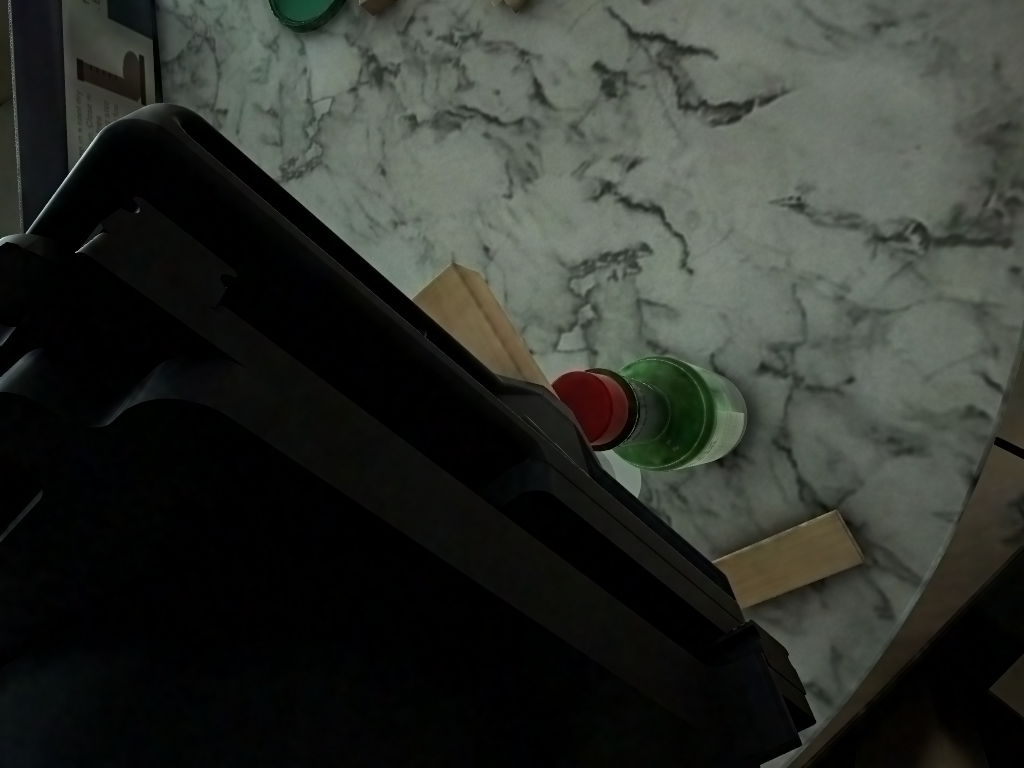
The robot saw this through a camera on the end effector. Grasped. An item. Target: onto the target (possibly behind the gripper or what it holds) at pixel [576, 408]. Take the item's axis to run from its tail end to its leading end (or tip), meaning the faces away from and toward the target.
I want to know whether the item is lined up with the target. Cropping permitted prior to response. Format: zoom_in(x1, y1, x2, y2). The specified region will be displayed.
zoom_in(300, 160, 750, 610)
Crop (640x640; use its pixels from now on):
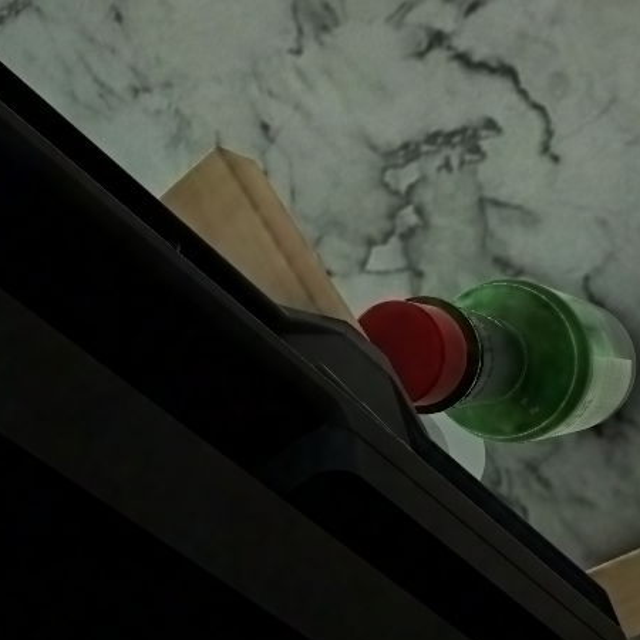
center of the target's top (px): x=392, y=352
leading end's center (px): x=303, y=349
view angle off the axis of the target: 22°
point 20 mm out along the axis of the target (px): x=353, y=350
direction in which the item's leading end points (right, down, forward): [0.45, 0.05, 0.89]
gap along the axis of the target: 26.0 mm
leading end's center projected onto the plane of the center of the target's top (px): x=359, y=353
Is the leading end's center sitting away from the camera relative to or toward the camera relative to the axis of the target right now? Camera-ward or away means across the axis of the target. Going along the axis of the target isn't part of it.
away
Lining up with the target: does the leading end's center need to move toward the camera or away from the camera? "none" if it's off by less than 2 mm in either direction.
toward
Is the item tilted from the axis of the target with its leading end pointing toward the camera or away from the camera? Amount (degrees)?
1° away
